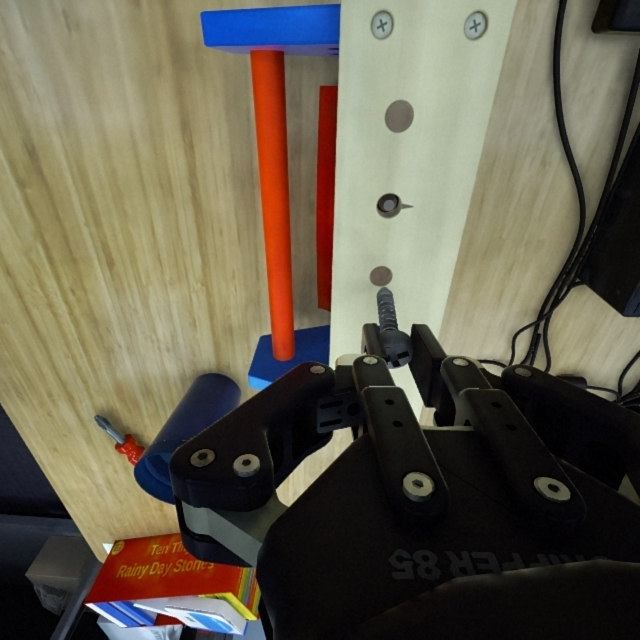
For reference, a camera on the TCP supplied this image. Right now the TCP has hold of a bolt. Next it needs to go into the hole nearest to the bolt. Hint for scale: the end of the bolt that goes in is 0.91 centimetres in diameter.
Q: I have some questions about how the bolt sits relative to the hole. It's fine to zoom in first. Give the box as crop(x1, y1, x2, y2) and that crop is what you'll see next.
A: crop(330, 230, 430, 330)
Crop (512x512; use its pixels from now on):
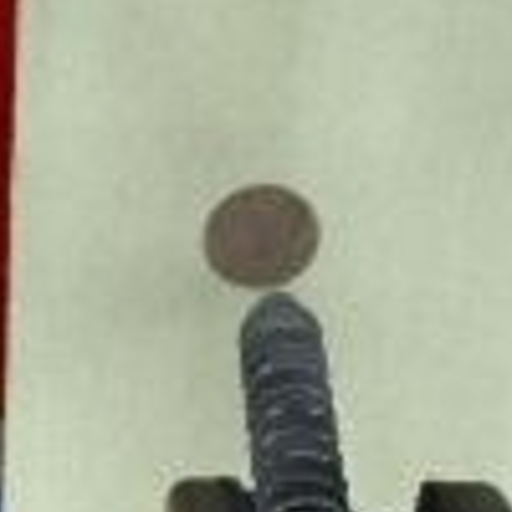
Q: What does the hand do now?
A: Tilt the bolt's rear end 2° to the right and 8° toward the viewer, pivoting on its leading end. Move the bolt 4.5 mm toward the viewer. Then push it straight in.
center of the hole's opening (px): [261, 237]
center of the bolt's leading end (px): [276, 312]
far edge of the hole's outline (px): [270, 284]
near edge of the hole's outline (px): [251, 189]
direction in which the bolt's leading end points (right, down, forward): [0.05, -0.67, 0.74]
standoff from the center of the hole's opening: 9.4 mm
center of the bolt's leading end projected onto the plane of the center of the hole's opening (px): [268, 272]
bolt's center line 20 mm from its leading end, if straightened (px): [295, 407]
